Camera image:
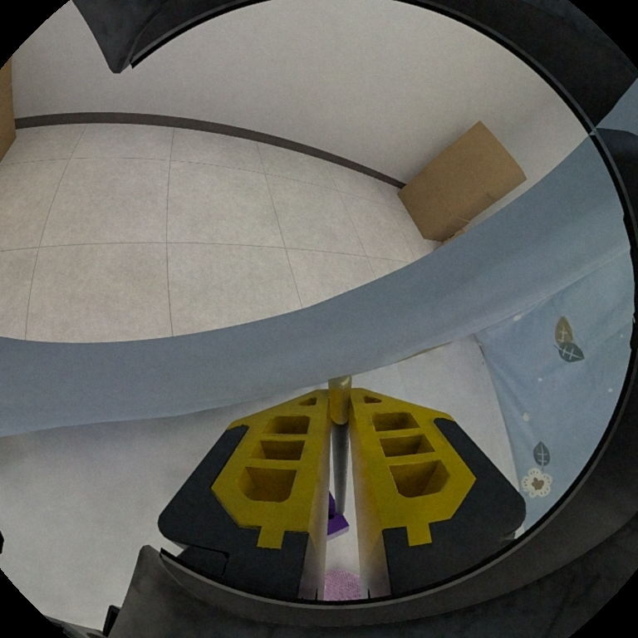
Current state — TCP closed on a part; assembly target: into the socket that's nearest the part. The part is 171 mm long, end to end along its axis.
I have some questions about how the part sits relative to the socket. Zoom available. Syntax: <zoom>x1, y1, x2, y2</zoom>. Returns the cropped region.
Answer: <zoom>290, 450, 390, 550</zoom>
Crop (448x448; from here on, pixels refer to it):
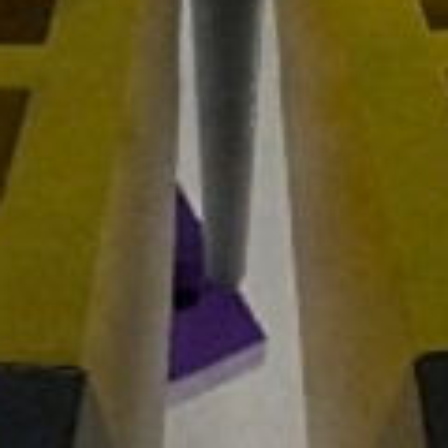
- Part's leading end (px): (225, 272)
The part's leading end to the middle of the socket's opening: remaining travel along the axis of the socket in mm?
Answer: Can't tell exactly when looking along the axis: about 0 to 23 mm. A side view would help.
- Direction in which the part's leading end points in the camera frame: [0.06, 0.79, 0.61]
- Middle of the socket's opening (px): (178, 285)
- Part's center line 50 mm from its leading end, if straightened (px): (223, 206)
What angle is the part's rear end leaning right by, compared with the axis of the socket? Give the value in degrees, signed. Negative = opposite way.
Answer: 1
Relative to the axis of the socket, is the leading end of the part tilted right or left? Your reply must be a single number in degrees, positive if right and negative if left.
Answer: -1
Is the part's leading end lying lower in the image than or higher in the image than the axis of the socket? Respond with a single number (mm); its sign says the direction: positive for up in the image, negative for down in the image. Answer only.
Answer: 1.2
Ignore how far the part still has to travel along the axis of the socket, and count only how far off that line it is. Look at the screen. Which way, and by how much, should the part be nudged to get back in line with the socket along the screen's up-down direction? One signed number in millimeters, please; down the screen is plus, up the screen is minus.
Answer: +1.2 mm
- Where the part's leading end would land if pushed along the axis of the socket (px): (226, 277)
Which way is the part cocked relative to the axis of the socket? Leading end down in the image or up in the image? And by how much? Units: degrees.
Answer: Down, 1 deg
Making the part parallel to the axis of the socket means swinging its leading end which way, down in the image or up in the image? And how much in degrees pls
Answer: Up, 1 deg
